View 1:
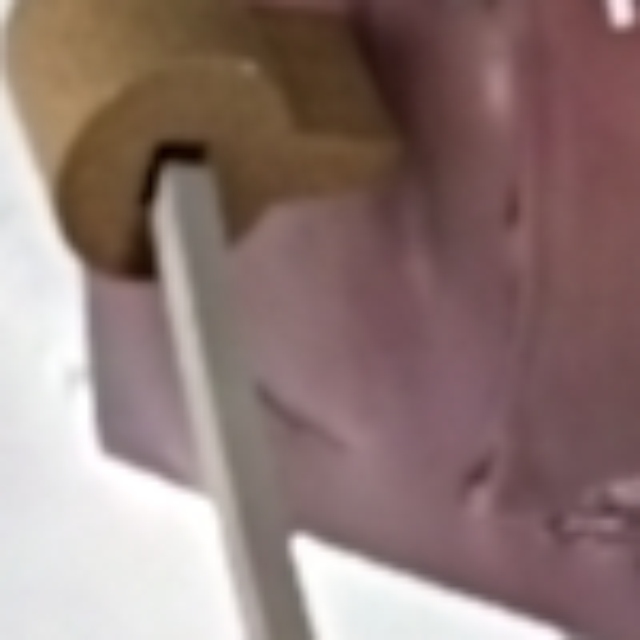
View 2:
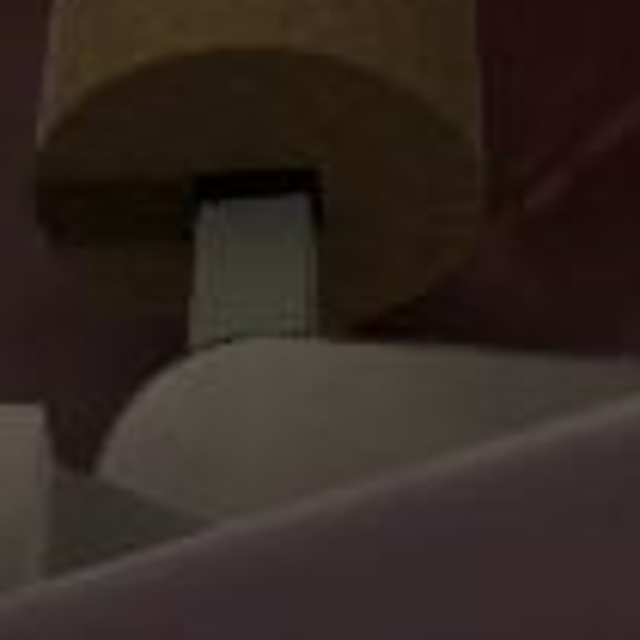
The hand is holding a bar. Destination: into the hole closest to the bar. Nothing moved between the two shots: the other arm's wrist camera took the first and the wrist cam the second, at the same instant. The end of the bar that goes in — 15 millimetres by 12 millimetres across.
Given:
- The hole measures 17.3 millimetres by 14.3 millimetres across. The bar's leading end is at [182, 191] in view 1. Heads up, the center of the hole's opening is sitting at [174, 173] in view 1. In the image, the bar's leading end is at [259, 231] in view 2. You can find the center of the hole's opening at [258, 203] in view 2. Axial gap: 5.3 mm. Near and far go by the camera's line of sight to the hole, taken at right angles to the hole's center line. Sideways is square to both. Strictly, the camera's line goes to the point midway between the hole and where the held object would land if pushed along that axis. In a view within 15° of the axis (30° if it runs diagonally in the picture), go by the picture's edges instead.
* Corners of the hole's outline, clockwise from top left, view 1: [156, 142], [210, 141], [192, 203], [139, 205]
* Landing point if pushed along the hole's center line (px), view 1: [174, 172]
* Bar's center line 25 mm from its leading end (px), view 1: [198, 277]
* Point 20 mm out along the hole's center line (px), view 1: [205, 244]
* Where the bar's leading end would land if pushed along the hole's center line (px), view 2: [260, 202]

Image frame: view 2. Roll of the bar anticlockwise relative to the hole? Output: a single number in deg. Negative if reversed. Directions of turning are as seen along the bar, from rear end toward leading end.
1.5
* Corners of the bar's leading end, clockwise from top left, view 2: [198, 202], [307, 191], [318, 260], [212, 271]

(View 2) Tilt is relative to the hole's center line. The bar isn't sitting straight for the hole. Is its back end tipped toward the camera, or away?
Toward

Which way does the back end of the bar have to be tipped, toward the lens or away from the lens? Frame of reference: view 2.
Away from the lens
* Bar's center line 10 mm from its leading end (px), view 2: [257, 275]

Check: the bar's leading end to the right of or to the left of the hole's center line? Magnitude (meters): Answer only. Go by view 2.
Right, 0.0002 m

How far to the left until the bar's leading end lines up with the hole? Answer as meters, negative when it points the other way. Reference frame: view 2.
0.0002
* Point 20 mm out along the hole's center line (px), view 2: [255, 317]

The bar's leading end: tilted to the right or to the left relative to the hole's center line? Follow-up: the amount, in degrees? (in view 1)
Right, 10.8 degrees
